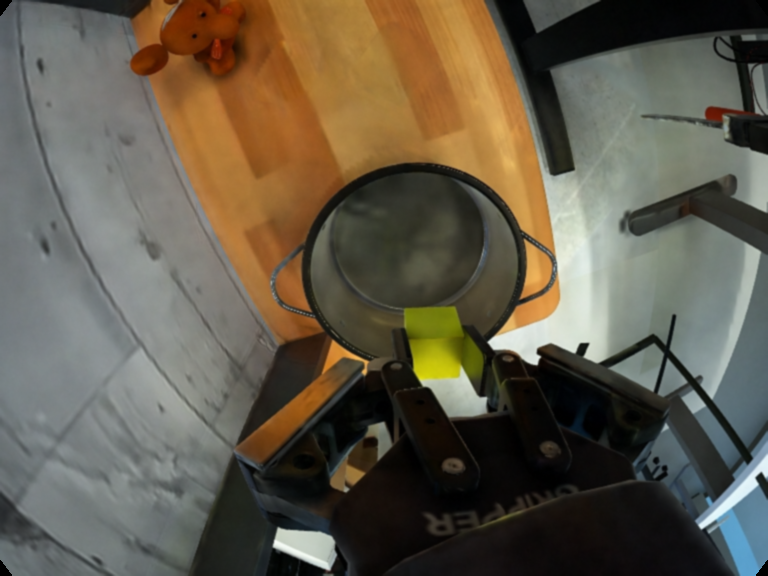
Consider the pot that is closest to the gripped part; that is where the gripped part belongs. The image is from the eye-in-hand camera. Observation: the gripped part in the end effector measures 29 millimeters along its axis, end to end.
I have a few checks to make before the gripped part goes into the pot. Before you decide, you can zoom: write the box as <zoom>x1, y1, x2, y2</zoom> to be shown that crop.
<zoom>250, 20, 720, 490</zoom>
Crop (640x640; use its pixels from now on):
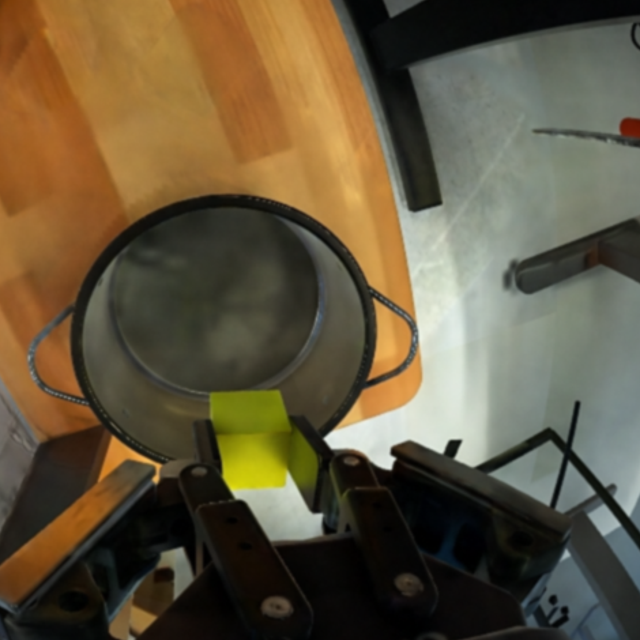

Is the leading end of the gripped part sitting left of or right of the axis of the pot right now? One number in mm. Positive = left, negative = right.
-2.4

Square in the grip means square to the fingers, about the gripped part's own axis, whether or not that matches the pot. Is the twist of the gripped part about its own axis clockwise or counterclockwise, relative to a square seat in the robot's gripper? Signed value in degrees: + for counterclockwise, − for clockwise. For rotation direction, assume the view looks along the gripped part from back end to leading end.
+1

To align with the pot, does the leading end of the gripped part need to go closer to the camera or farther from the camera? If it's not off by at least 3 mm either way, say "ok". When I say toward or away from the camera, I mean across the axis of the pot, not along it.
Closer

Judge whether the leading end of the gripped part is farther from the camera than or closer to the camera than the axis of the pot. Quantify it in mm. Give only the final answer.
Farther, 29.8 mm

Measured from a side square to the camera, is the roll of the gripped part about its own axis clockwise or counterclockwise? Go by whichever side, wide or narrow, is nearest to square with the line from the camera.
Clockwise

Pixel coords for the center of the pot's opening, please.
[227, 356]

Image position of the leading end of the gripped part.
[244, 418]

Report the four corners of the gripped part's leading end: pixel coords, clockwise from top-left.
[210, 391], [279, 389], [274, 442], [210, 445]

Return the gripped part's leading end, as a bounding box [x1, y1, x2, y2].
[210, 389, 279, 445]

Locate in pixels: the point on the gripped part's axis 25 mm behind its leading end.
[250, 455]

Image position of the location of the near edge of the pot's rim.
[197, 210]

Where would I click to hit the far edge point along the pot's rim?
[246, 466]

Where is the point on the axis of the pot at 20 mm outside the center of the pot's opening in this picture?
[231, 380]

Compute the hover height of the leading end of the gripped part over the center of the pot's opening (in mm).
2.9 mm

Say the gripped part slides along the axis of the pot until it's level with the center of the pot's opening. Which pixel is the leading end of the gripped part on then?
[243, 414]

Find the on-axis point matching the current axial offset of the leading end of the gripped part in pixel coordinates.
[227, 359]

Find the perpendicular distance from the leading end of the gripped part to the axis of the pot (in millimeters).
29.9 mm
